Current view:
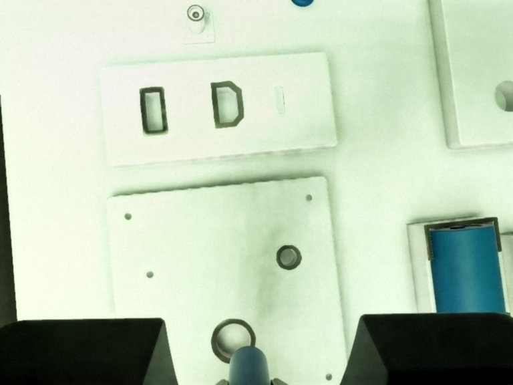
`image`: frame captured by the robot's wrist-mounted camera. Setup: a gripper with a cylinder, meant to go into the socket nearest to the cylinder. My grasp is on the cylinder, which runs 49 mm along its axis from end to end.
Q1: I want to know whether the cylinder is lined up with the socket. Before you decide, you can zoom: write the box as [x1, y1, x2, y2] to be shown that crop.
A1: [190, 285, 290, 385]
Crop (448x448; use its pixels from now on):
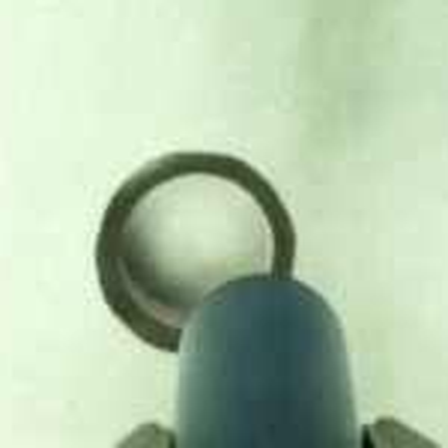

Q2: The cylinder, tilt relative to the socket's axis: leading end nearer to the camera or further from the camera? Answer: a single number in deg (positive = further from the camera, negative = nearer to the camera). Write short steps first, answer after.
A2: Leading end at (262, 357)
10 mm back along its center line: (264, 398)
If it were straight, that would be at (272, 395)
The difference has a component of 0.8 px further from the camera
At about 11.36 px/mm, that's 0.8 / 11.36 = 0.1 mm
Its rear end leans asin(0.1 / 10) = 1° that way, so its leading end points nearer to the camera
Final answer: -1

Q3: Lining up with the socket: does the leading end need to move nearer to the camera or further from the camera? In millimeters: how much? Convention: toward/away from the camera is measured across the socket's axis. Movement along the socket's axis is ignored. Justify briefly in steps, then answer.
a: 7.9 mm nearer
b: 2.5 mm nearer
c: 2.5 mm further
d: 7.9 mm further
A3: Leading end at (262, 357), socket at (196, 253)
Gap along the axis ≈ 29.0 mm
Pushed straight in, it lands at (241, 265)
Its miss has a component of 22.7 px further from the camera
Scale that way ≈ 9.21 px/mm
Offset = 22.7 / 9.21 = 2.5 mm
Final answer: b

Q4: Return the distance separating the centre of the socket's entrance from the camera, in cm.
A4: 21.9 cm

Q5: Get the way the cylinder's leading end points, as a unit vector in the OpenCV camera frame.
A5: [-0.03, 0.04, 1.00]

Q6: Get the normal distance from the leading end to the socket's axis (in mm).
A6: 5.1 mm
